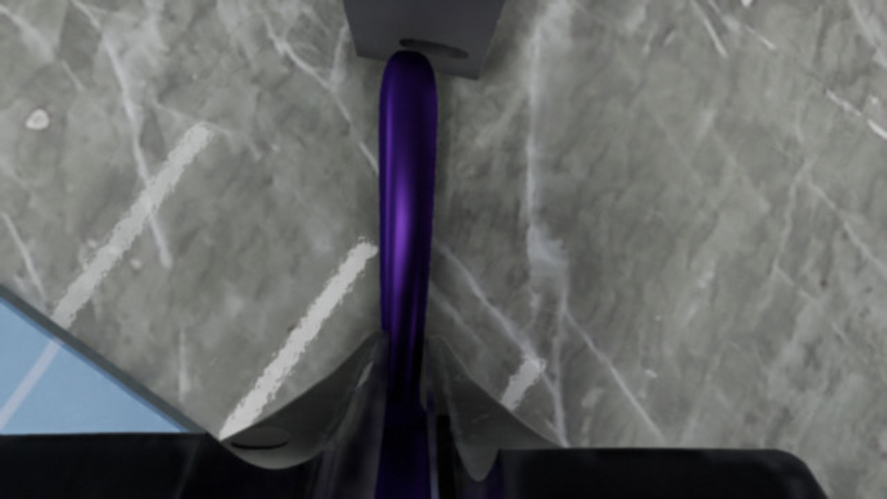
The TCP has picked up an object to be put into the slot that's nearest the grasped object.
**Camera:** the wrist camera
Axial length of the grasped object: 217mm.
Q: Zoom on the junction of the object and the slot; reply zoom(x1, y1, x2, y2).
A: zoom(160, 0, 510, 350)
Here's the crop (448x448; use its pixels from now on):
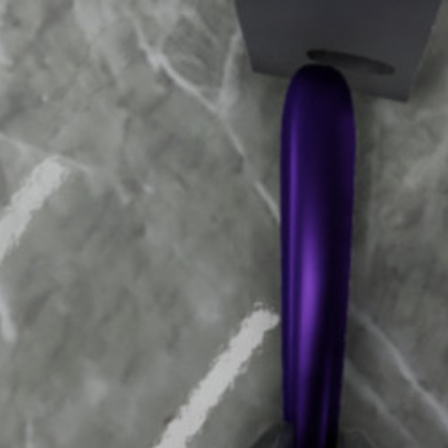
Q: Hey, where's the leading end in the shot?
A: [318, 65]
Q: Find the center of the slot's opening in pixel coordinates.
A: [350, 62]
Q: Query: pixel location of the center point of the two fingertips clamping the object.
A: [309, 420]
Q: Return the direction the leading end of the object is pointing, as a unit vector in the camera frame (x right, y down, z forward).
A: [0.03, -1.00, 0.01]
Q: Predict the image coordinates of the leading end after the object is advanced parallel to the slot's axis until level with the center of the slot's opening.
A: [324, 35]
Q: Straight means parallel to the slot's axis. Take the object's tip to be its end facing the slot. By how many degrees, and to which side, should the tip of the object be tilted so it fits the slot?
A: 9° to the right
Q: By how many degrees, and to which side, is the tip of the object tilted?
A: 9° to the left
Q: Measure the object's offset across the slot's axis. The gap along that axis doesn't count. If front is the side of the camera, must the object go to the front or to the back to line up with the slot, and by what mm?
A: To the back, 12 mm.
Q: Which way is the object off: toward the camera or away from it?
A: Toward the camera, 12 mm.
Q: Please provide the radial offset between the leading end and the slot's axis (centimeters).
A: 1.4 cm
